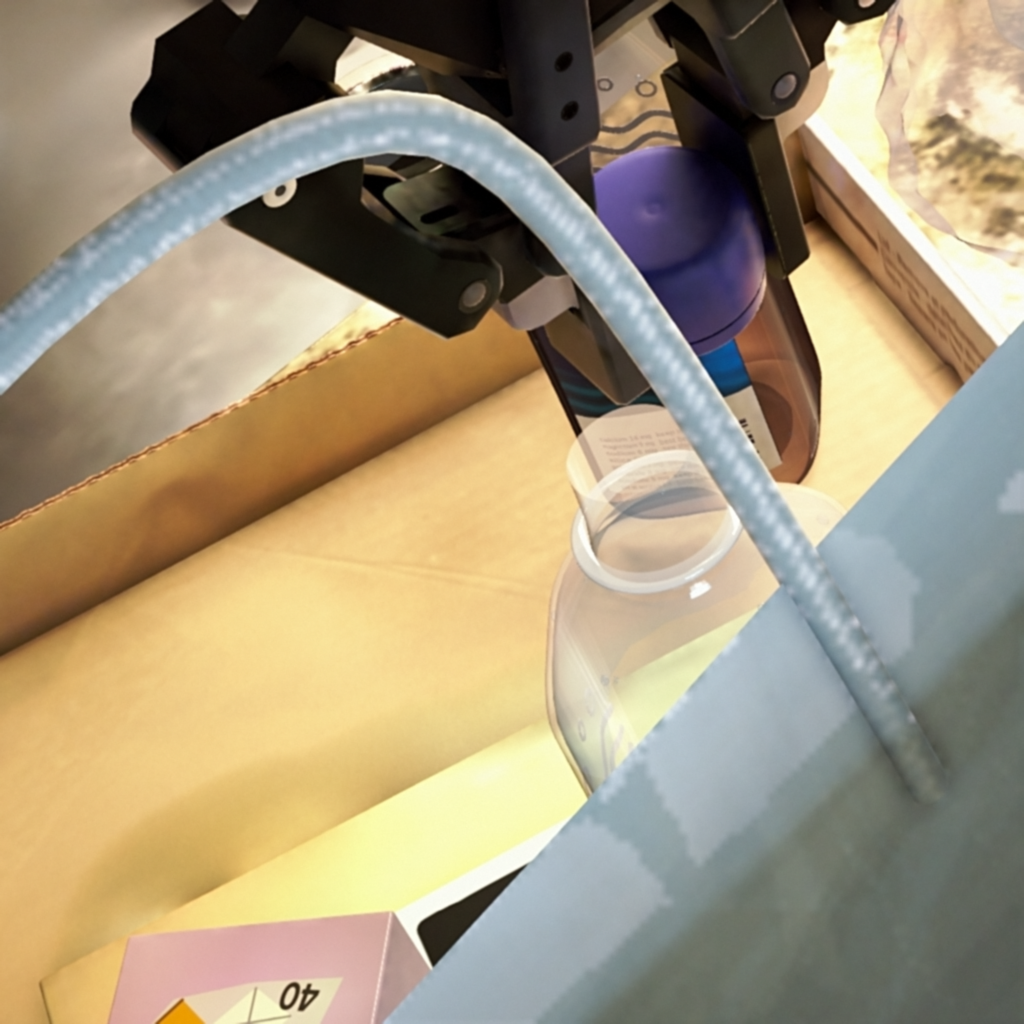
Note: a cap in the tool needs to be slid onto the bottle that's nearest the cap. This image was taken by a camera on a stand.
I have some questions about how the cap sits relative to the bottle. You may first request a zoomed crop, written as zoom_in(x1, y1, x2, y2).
zoom_in(494, 30, 1024, 560)
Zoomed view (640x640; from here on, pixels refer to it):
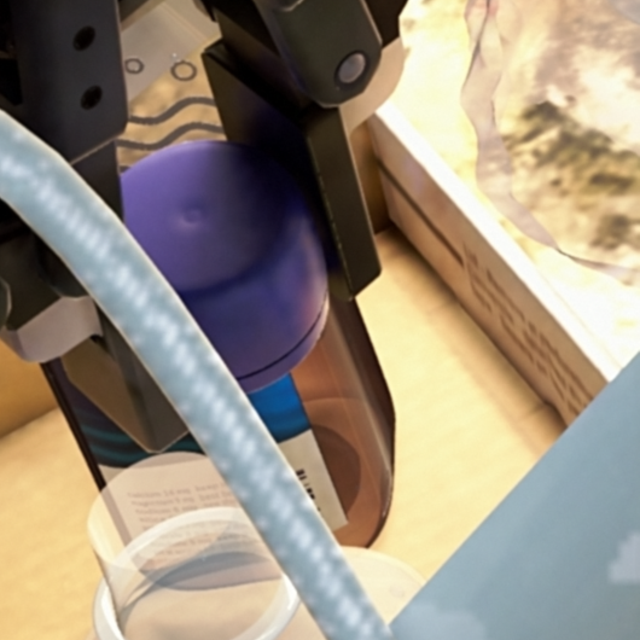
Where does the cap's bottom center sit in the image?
[224, 317]
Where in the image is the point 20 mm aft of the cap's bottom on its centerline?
[195, 224]
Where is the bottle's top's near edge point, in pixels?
[182, 561]
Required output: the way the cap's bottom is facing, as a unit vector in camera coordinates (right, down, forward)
[0.24, 0.55, 0.80]
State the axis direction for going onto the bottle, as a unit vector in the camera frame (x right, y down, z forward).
[0.32, 0.65, 0.69]
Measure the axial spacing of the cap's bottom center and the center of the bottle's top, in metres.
0.037 m
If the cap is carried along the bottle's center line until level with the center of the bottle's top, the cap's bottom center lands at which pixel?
[297, 499]
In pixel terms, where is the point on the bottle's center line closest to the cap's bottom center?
[82, 332]
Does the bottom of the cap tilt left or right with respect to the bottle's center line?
left
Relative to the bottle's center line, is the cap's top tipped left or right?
right
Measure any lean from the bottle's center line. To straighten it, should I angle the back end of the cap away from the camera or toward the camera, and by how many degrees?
Away from the camera, 9 degrees
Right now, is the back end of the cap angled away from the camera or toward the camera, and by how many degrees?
Toward the camera, 9 degrees
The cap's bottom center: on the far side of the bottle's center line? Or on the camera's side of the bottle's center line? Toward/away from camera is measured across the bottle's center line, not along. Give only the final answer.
camera's side
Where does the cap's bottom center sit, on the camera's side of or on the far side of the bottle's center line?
camera's side
